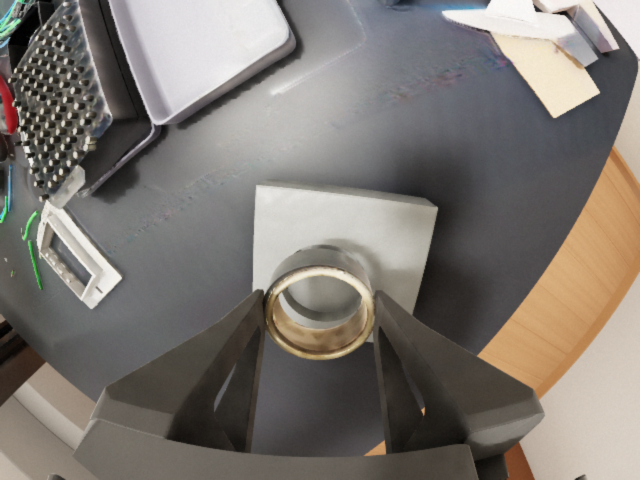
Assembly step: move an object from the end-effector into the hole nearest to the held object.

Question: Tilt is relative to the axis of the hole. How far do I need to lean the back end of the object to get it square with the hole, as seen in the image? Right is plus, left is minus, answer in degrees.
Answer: -5°
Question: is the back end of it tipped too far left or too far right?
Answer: right
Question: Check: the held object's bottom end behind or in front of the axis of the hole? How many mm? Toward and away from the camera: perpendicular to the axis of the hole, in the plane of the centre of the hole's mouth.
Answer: in front, 10 mm
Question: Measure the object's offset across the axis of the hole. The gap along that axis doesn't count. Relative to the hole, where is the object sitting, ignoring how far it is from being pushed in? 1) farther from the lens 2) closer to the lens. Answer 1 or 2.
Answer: 2
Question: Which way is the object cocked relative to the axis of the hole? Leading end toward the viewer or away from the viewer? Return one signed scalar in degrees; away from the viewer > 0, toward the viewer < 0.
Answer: 0
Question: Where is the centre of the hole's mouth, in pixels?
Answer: (323, 285)
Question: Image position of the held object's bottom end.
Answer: (319, 296)
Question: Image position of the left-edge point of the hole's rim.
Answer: (280, 278)
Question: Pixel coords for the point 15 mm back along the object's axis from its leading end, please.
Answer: (319, 315)
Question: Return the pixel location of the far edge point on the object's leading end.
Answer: (313, 336)
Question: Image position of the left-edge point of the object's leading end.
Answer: (268, 289)
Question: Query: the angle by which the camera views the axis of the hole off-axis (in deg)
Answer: 28°
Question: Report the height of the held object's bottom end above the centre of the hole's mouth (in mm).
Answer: 29 mm
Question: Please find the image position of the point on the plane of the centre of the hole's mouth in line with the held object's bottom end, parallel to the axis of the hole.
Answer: (324, 269)
